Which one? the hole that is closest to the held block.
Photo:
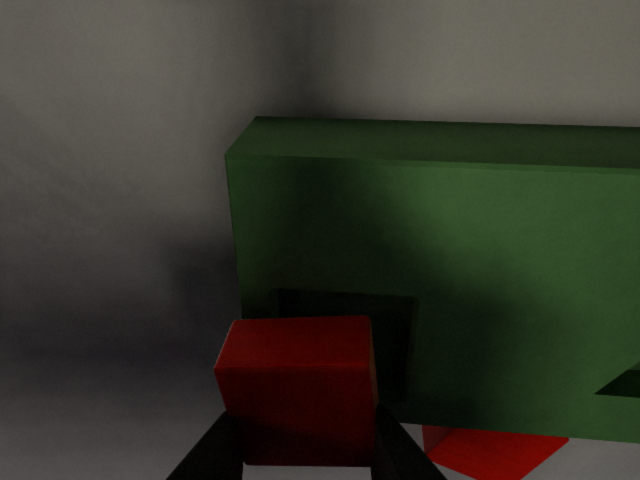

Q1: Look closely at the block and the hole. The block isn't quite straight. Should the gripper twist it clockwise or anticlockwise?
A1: clockwise
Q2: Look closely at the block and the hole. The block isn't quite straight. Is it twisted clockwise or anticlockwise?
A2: anticlockwise
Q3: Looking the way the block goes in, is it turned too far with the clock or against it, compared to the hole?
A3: Against it
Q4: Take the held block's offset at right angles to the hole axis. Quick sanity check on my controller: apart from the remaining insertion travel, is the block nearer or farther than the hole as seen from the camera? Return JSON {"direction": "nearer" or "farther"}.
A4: {"direction": "farther"}
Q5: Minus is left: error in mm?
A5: -7.2 mm
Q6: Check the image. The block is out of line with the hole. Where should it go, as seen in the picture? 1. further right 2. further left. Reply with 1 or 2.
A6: 1
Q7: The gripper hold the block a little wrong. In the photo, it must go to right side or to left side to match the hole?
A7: Right side
